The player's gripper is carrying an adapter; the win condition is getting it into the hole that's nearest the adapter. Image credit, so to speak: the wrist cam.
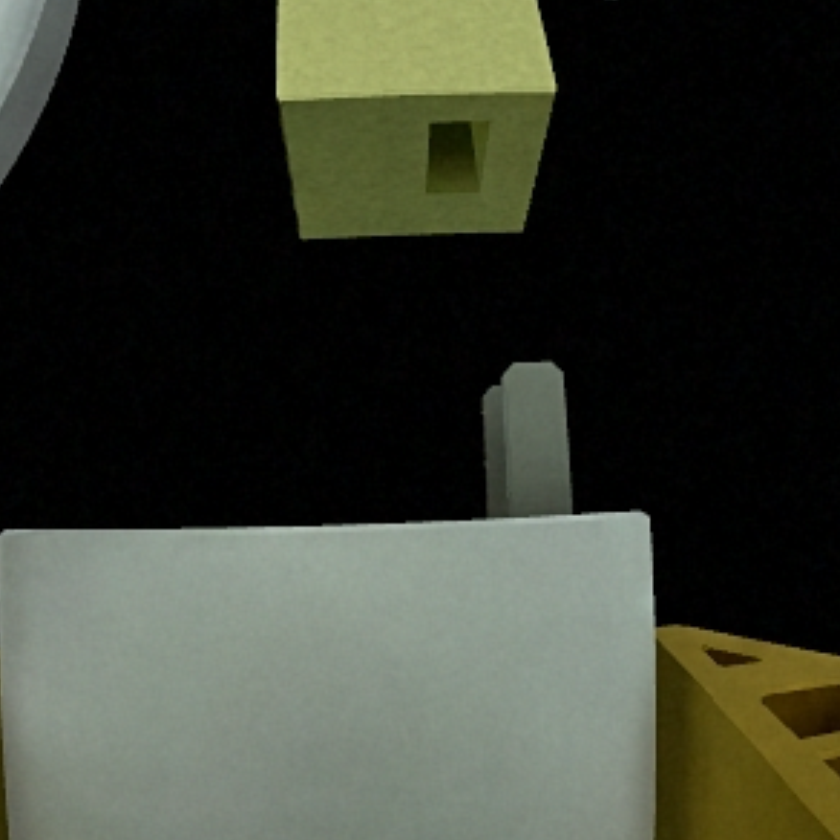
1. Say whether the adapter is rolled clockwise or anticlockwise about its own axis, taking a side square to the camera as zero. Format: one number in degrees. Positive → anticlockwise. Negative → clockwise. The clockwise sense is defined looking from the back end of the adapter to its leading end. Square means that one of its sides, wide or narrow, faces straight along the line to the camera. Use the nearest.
-12.4
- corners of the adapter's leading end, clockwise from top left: x=502, y=363, x=561, y=361, x=532, y=386, x=480, y=388
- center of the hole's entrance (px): x=456, y=159
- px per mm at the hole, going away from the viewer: 4.7
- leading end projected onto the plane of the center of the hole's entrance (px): x=490, y=153
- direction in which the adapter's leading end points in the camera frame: [-0.03, -0.98, 0.19]
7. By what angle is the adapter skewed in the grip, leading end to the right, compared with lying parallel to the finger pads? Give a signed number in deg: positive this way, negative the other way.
0.2
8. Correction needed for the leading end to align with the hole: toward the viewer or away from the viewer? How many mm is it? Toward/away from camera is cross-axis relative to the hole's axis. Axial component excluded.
away, 0.4 mm
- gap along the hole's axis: 30.4 mm
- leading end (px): x=518, y=375
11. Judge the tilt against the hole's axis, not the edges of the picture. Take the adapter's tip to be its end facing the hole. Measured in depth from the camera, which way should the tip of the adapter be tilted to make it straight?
Away from the camera
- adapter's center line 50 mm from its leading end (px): x=533, y=826
